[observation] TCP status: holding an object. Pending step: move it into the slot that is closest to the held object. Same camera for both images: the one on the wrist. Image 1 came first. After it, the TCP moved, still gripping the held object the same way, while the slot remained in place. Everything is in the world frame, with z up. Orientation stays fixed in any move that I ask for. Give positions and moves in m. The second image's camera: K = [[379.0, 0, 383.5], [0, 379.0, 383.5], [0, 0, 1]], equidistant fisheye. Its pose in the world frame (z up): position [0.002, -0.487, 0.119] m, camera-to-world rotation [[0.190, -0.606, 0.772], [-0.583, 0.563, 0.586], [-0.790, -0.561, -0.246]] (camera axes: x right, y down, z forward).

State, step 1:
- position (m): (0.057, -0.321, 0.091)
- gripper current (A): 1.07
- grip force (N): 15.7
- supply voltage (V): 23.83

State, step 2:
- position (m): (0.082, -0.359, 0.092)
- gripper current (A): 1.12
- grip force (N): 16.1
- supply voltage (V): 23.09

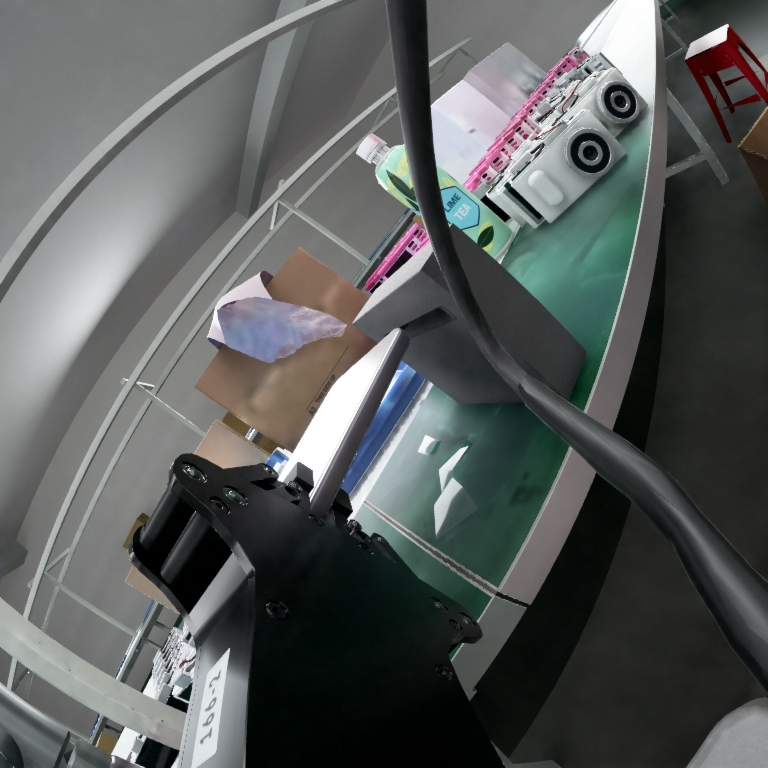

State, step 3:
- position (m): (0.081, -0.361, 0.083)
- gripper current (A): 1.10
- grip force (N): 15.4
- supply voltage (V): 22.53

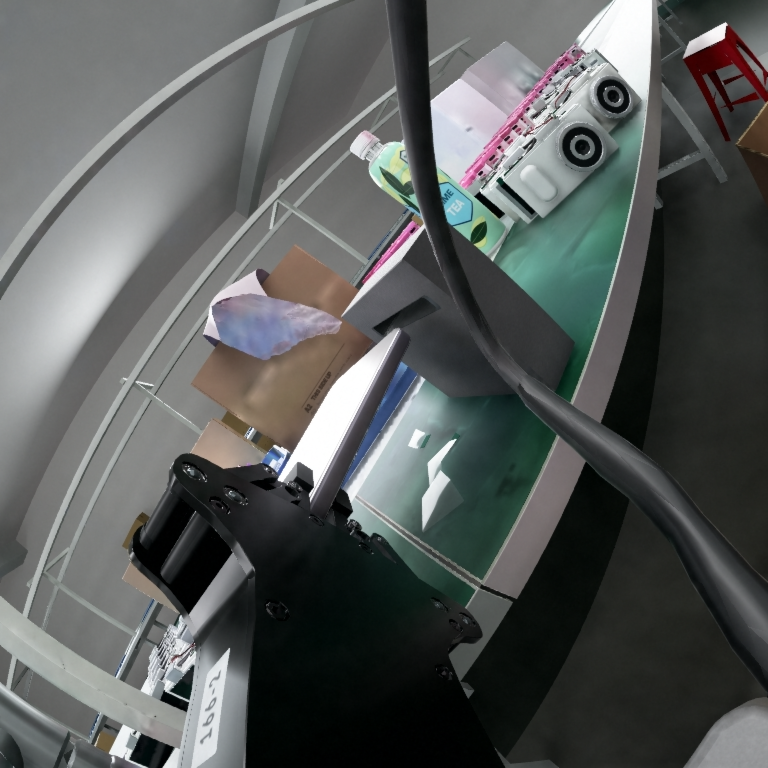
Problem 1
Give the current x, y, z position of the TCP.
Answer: (0.081, -0.361, 0.083)
